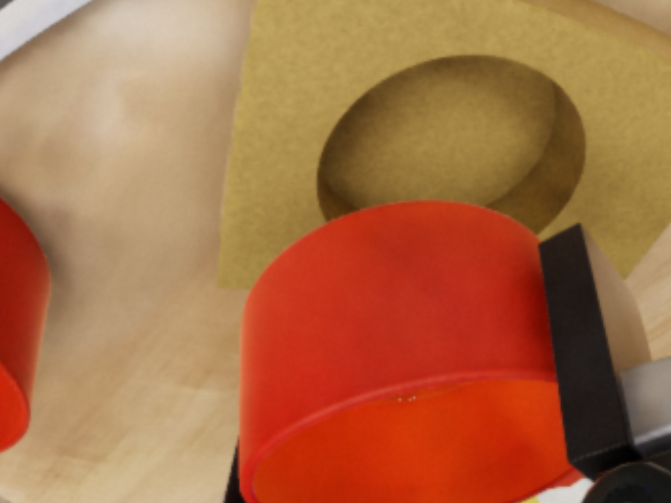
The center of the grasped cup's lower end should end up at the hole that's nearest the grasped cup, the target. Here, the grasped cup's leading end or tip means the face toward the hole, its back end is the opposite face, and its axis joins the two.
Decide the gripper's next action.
Shift the grasped cup 19 mm right. Then push it straight in.
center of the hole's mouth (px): (457, 178)
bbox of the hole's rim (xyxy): [317, 54, 586, 272]
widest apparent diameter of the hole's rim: 275 px
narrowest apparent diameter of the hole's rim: 209 px
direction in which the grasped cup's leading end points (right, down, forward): [-0.17, -0.82, 0.55]
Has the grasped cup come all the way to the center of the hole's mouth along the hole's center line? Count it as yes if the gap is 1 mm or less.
no
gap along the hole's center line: 33 mm
